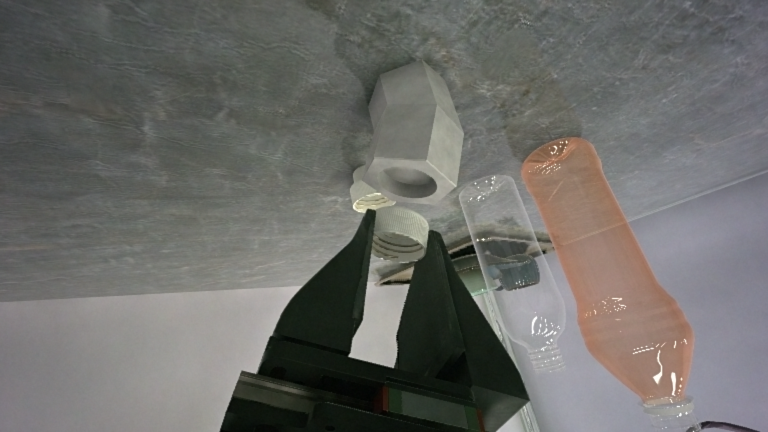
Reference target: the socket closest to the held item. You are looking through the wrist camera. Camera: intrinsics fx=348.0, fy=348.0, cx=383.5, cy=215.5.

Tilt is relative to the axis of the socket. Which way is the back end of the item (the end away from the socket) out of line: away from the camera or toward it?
Toward it

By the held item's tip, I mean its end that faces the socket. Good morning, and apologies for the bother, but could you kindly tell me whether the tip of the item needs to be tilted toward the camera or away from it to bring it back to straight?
Toward

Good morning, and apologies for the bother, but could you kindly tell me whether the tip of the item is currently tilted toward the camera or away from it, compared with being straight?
Away
